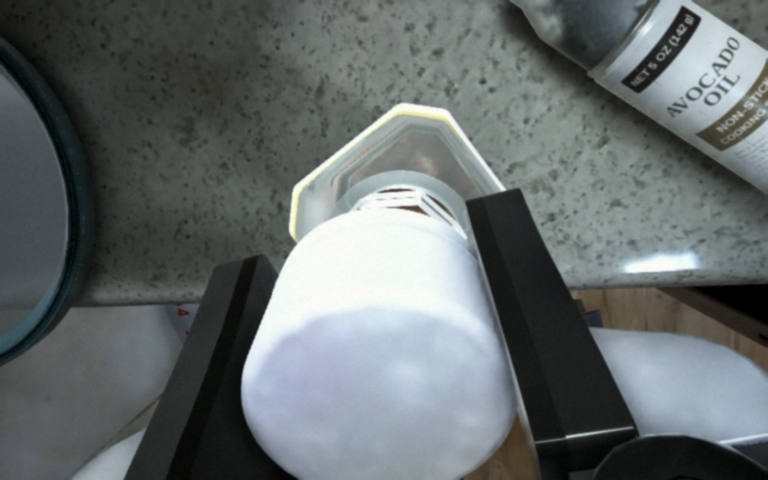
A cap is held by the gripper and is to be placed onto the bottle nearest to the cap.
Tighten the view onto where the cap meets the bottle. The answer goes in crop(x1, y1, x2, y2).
crop(220, 70, 630, 480)
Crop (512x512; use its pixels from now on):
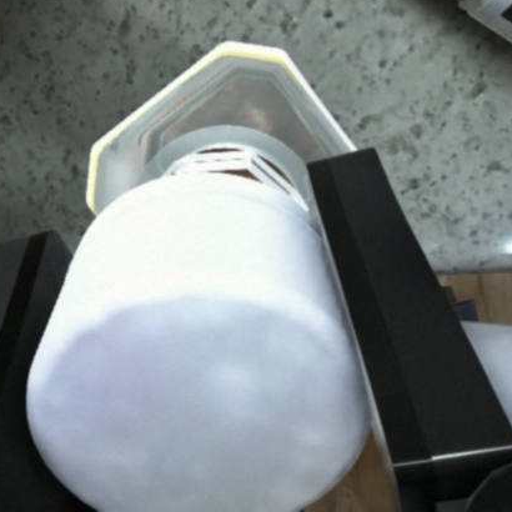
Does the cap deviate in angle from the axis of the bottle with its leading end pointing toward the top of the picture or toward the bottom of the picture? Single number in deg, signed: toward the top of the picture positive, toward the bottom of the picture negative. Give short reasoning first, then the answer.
Leading end at [205, 291]
20 mm back along its center line: [198, 411]
If it were straight, that would be at [185, 361]
The difference has a component of 53.1 px toward the bottom of the picture
At about 10.72 px/mm, that's 53.1 / 10.72 = 5.0 mm
Its back end leans asin(5.0 / 20) = 14° that way, so its leading end points toward the top of the picture
=> 14
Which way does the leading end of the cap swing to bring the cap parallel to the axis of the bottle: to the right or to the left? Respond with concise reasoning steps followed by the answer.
Leading end at [205, 291]
20 mm back along its center line: [198, 411]
If it were straight, that would be at [185, 361]
The difference has a component of 11.9 px to the right
At about 11.39 px/mm, that's 11.9 / 11.39 = 1.0 mm
Its back end leans asin(1.0 / 20) = 3° that way, so its leading end points to the left
=> Right
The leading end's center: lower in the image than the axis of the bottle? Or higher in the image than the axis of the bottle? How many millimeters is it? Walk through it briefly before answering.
Leading end at [205, 291], bottle at [217, 251]
Gap along the axis ≈ 9.0 mm
Pushed straight on, it lands at [211, 271]
Its miss has a component of 20.3 px toward the bottom of the picture
Scale that way ≈ 7.19 px/mm
Offset = 20.3 / 7.19 = 2.8 mm
=> Lower, 2.8 mm
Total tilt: 15 degrees
